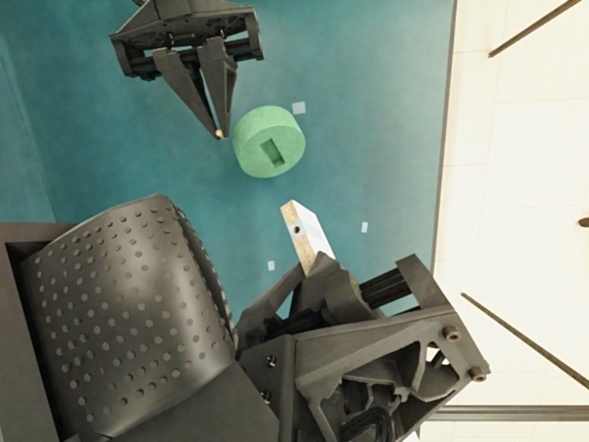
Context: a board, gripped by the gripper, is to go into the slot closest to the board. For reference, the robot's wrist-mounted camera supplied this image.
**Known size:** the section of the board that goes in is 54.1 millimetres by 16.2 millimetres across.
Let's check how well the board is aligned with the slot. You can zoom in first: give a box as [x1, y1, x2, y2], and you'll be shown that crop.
[170, 100, 350, 280]
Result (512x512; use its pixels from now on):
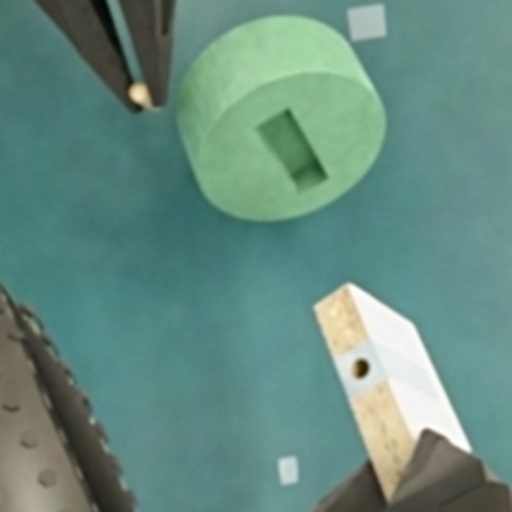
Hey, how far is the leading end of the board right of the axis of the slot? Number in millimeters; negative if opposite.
-0.4
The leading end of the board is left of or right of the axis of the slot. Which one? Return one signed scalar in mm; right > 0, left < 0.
-0.4
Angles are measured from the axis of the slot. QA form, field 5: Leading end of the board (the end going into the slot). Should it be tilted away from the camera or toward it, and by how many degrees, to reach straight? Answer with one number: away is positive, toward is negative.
-4°
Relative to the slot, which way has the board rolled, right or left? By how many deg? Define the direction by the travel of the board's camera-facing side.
Left, 14°
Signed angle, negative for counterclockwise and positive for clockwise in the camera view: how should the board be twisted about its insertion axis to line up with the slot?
14°
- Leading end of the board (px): [367, 316]
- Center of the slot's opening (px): [294, 155]
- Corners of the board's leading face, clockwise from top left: [314, 306], [348, 283], [412, 324], [382, 343]
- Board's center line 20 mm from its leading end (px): [384, 357]
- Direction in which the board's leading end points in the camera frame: [-0.33, -0.82, 0.46]
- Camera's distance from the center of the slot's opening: 30.1 cm
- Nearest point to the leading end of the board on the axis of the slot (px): [368, 317]
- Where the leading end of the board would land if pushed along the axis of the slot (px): [292, 153]
